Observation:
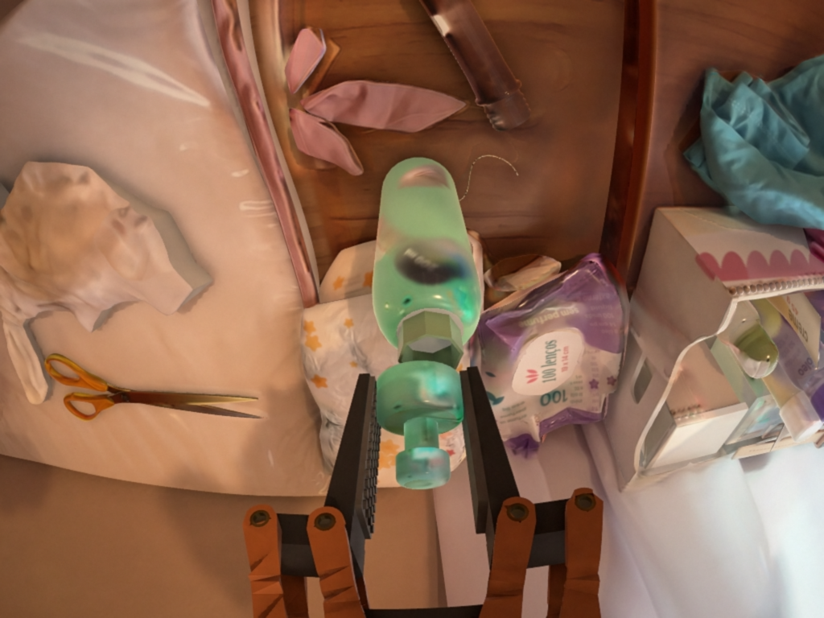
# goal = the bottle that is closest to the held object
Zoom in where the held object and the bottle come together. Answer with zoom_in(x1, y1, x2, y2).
zoom_in(270, 250, 530, 510)
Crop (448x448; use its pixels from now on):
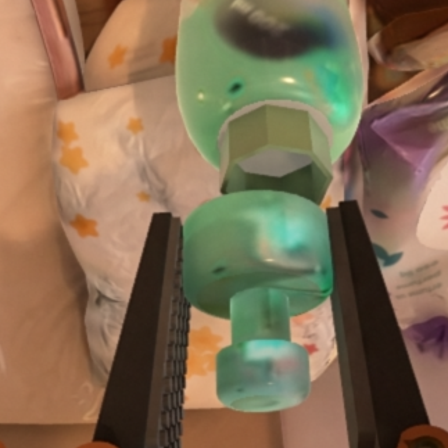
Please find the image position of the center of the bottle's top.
[276, 184]
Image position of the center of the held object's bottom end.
[255, 226]
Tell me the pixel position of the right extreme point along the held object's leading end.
[328, 222]
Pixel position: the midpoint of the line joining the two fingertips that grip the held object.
[257, 245]
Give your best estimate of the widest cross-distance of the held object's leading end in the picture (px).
145
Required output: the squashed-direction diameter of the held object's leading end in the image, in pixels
69
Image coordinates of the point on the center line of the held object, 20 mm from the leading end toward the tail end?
[259, 306]
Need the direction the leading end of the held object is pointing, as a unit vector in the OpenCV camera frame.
[-0.03, -0.78, 0.62]
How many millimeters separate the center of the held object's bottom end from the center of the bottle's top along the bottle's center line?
14 mm
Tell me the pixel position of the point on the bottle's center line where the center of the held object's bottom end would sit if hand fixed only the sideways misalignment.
[279, 229]
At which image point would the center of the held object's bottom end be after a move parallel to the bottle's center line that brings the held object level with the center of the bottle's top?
[254, 182]
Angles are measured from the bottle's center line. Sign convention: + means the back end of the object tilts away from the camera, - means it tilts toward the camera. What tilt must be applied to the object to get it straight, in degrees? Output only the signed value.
-10
